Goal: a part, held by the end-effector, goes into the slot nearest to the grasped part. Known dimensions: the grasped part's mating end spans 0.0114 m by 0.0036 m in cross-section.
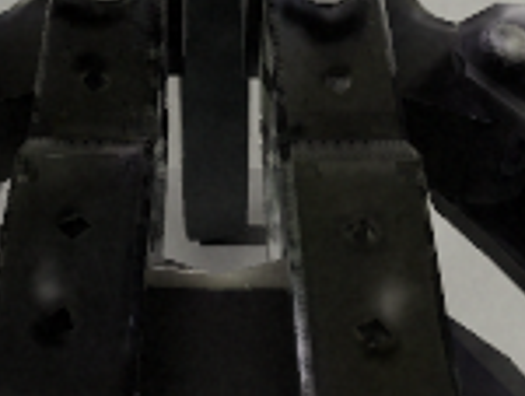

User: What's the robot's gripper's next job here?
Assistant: Swing the part's tail end 10.3° away from the camera, pivoting on its leading end. Twist it 12.0° clockwise, as seen from its tail end. Move the part 0.0038 m right. Then guide it straight in.
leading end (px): [215, 231]
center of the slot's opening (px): [237, 235]
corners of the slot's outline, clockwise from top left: [200, 225], [274, 225], [275, 246], [199, 246]
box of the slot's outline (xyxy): [199, 225, 275, 246]

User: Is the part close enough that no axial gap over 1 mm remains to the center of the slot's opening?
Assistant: yes
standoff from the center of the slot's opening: 0.0005 m
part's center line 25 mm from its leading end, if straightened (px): [214, 114]
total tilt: 10.3°
